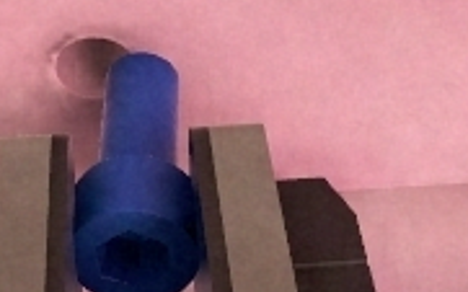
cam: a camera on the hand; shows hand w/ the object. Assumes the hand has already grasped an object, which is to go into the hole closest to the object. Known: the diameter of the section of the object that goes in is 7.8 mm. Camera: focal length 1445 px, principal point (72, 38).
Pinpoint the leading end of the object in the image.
(142, 78)
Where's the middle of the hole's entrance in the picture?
(95, 69)
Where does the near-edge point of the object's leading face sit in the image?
(144, 49)
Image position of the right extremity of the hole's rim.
(135, 72)
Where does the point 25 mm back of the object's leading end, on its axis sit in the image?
(133, 247)
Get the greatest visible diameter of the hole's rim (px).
78 px
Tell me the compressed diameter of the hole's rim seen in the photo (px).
59 px
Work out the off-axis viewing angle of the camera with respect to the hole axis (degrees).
41°
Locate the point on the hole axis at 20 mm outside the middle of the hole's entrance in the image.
(84, 205)
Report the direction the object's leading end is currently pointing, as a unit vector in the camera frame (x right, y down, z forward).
[0.07, -0.60, 0.80]
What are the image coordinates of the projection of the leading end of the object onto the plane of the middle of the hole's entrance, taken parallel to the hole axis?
(143, 70)
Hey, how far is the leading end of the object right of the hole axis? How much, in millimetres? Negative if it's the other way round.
5
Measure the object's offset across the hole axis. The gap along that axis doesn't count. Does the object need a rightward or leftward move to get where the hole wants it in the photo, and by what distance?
Leftward, 5 mm
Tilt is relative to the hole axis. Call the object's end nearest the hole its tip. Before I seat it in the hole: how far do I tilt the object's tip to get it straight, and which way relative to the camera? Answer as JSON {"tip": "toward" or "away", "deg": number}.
{"tip": "toward", "deg": 3}
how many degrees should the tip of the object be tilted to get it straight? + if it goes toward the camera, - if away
+3°
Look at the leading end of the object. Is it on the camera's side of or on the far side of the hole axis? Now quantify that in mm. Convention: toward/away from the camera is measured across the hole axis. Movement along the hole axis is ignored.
0 mm
